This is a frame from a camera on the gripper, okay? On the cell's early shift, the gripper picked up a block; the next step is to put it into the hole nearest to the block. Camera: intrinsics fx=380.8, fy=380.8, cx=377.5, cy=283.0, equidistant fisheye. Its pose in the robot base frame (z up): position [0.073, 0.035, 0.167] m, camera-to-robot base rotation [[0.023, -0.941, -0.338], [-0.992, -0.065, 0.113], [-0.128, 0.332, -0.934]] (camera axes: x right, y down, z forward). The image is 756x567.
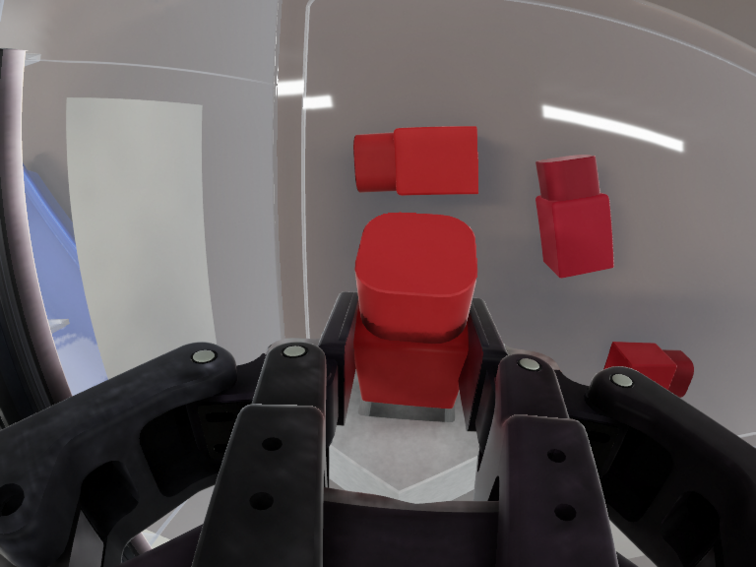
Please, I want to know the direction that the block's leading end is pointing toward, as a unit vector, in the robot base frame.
[-0.88, 0.00, -0.48]
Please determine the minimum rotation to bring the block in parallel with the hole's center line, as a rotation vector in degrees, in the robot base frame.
[0, 10, 0]
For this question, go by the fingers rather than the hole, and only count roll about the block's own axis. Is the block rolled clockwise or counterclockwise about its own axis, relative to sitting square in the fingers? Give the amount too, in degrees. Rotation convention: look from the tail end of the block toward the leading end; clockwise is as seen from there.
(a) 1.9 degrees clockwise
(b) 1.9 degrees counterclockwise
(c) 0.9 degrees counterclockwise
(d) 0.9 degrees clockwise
a
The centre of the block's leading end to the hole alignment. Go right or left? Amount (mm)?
left, 0.3 mm
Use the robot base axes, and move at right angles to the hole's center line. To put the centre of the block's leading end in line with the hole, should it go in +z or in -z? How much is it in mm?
+z, 0.5 mm
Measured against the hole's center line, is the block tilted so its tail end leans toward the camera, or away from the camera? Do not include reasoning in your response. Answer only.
toward
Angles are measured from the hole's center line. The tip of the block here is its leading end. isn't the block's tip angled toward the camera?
no
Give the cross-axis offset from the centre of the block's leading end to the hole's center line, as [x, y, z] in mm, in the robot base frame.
[-0.2, 0.2, 0.5]
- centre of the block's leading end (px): (411, 365)
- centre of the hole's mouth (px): (409, 380)
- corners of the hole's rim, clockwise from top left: (370, 344), (454, 350), (455, 422), (357, 415)
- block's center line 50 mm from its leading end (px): (416, 268)
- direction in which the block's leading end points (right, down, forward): [0.04, 0.67, 0.75]
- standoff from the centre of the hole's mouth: 8.5 mm
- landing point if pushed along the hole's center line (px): (410, 379)
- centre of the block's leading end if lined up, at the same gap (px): (410, 366)
